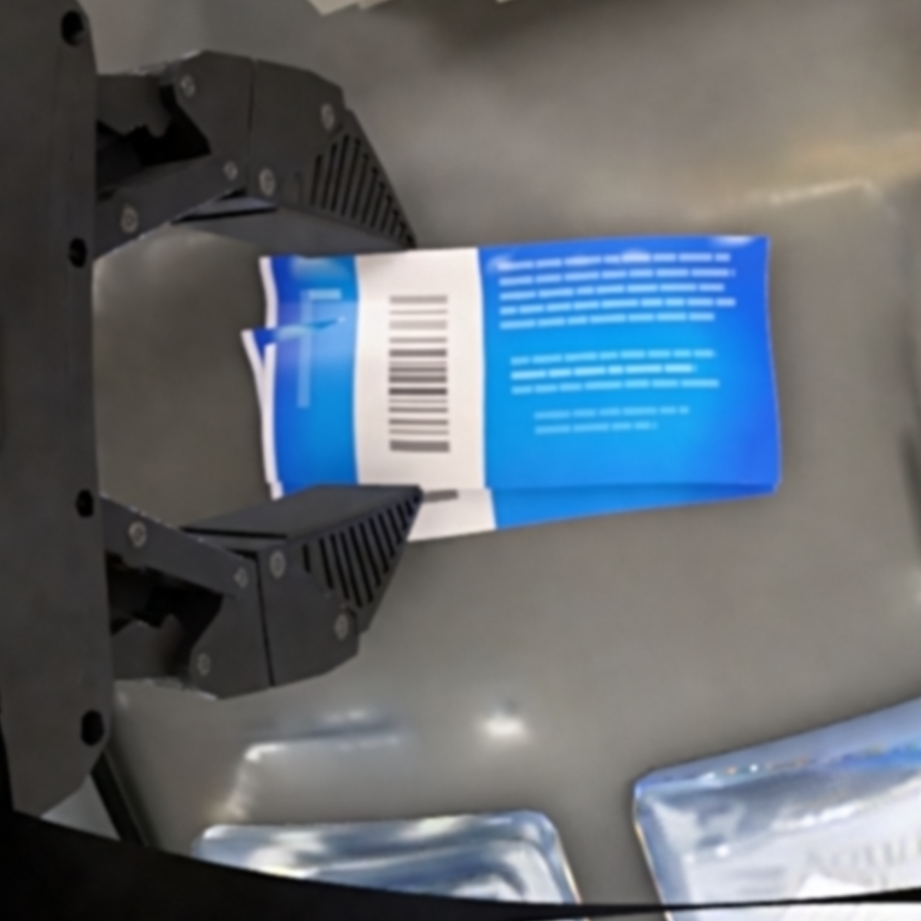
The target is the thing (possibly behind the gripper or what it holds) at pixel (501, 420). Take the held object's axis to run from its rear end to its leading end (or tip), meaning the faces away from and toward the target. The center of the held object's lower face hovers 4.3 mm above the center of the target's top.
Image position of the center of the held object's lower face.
(501, 381)
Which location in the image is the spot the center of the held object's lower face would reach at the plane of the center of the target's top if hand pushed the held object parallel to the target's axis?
(504, 381)
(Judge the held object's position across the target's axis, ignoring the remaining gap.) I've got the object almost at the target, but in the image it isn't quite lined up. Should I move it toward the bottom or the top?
bottom
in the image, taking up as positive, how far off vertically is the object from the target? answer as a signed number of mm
+9 mm
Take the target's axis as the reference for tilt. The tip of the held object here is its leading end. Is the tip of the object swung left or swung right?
It's swung right.
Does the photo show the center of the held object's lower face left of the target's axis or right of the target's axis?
right
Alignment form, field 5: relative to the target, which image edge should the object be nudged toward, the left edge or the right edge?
Left edge
